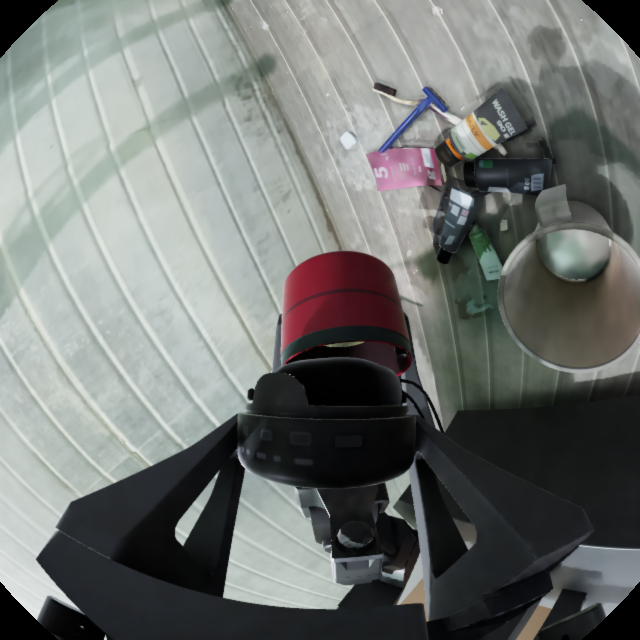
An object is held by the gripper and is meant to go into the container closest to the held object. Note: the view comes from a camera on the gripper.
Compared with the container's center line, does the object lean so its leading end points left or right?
Right
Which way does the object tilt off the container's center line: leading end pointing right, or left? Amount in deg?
5.0 degrees right
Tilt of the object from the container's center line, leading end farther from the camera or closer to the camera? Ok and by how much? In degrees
13.7 degrees closer
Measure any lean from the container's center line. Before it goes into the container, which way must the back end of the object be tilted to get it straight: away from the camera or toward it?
The back end must be tilted 13.7° toward the camera.
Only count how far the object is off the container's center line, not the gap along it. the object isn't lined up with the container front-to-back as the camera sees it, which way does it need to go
back, away from the camera
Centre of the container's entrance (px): (347,370)
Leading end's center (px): (337,362)
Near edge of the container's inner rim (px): (345,342)
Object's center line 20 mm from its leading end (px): (337,412)
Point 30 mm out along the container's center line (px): (352,430)
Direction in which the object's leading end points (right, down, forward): [0.02, -0.95, 0.30]
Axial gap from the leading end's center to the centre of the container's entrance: 7.1 mm
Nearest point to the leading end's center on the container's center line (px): (348,384)
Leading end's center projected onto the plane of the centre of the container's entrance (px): (336,346)
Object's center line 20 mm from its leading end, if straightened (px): (341,411)
